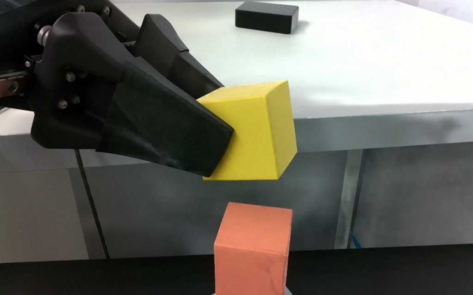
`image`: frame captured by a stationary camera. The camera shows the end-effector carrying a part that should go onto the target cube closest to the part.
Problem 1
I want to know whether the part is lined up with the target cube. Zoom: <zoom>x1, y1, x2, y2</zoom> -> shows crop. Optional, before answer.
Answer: <zoom>110, 30, 370, 290</zoom>
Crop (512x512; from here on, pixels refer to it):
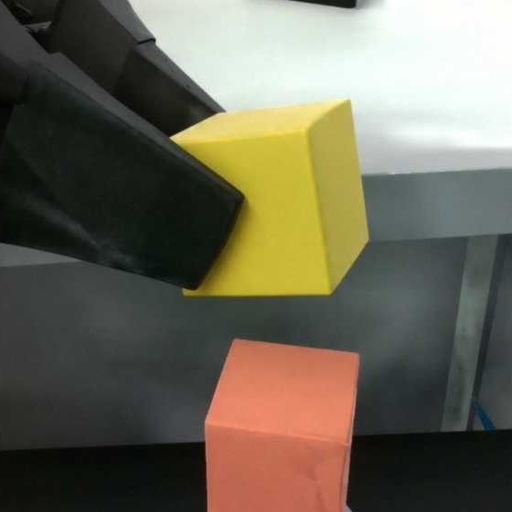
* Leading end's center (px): [280, 268]
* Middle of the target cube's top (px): [286, 384]
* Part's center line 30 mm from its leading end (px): [260, 140]
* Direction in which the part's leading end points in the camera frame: [0.16, 0.95, 0.28]
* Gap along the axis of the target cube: 35.7 mm
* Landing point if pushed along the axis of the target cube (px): [277, 389]
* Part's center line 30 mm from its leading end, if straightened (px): [284, 147]
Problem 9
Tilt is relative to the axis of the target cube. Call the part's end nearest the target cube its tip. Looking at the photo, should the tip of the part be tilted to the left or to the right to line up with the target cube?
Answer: To the left.
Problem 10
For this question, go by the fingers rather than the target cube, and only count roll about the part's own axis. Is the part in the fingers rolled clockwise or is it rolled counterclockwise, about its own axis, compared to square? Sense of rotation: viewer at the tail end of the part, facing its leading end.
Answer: Clockwise
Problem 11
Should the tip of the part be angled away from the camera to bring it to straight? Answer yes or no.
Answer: yes
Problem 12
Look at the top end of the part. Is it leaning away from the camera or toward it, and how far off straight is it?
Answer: Away from the camera, 12 degrees
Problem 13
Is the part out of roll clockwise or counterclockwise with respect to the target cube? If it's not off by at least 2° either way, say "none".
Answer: Clockwise
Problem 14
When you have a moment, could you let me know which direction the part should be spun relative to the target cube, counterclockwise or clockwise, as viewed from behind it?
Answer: Counterclockwise
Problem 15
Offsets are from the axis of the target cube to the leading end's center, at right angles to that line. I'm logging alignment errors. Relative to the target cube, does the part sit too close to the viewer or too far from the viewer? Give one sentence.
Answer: It sits too close to the viewer.
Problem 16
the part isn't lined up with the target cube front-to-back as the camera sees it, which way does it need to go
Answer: back, away from the camera
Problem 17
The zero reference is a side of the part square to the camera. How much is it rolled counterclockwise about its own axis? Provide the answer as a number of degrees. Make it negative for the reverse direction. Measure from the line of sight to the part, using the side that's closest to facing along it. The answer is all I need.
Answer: -22
